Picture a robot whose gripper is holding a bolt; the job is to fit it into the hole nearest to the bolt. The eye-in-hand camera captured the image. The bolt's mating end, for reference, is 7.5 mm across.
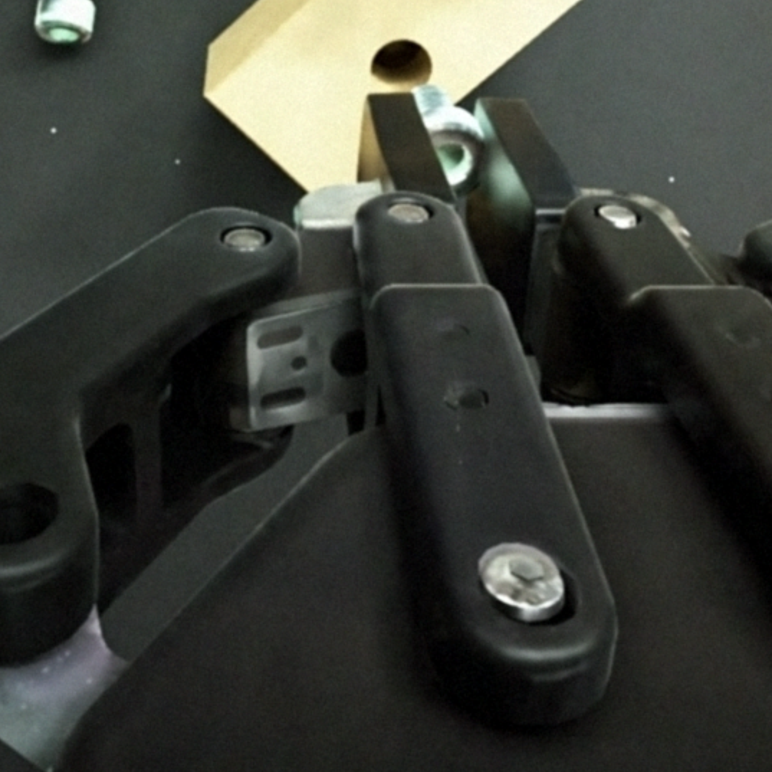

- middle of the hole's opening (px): x=401, y=68
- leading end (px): x=427, y=105
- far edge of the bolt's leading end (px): x=434, y=126
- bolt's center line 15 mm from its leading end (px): x=440, y=140
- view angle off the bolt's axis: 22 degrees
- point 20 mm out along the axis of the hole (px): x=416, y=114
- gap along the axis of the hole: 18.0 mm
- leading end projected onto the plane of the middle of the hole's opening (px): x=413, y=64

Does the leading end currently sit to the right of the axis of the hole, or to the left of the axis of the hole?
right

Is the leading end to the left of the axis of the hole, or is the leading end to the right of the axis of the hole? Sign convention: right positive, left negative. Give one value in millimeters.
+2.2

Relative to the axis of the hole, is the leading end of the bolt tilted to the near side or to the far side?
far side
